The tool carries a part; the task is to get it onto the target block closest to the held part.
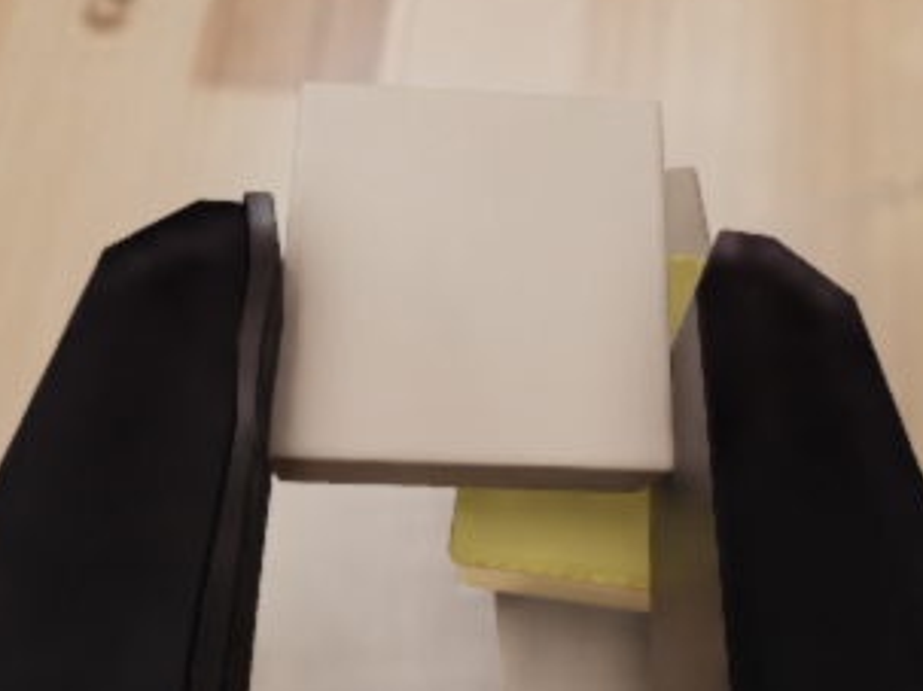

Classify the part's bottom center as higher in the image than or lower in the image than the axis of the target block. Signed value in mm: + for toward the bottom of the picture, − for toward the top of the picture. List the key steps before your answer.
Bottom at (465, 308), target block at (642, 409)
Gap along the axis ≈ 1.8 mm
Pushed straight on, it lands at (465, 313)
Its miss has a component of 96.0 px toward the top of the picture
Scale that way ≈ 11.94 px/mm
Offset = 96.0 / 11.94 = 8.0 mm
Answer: -8.0
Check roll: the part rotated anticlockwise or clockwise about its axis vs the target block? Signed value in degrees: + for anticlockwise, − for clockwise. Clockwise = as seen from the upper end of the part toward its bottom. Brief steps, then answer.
Across its bottom, its midline runs from (290, 300) to (635, 315)
Matched to the target block, that would run from (293, 281) to (635, 334)
So it's rolled about 6° anticlockwise
Answer: +6
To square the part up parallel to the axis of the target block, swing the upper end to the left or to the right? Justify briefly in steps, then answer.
Bottom at (465, 308)
10 mm back along its center line: (474, 277)
If it were straight, that would be at (461, 276)
The difference has a component of 13.6 px to the right
At about 12.68 px/mm, that's 13.6 / 12.68 = 1.1 mm
Its upper end leans asin(1.1 / 10) = 6° that way, so its bottom points to the left
Answer: left
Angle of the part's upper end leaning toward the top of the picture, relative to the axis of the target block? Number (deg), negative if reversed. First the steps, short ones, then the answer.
Bottom at (465, 308)
10 mm back along its center line: (474, 277)
If it were straight, that would be at (461, 276)
The difference has a component of 1.5 px toward the bottom of the picture
At about 12.52 px/mm, that's 1.5 / 12.52 = 0.1 mm
Its upper end leans asin(0.1 / 10) = 1° that way, so its bottom points toward the top of the picture
Answer: -1
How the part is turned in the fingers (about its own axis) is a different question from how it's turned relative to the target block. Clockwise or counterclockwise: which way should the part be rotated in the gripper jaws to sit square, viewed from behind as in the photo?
Clockwise
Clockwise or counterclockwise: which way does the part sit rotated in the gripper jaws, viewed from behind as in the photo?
Counterclockwise
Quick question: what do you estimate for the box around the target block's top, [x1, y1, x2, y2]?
[444, 227, 823, 616]
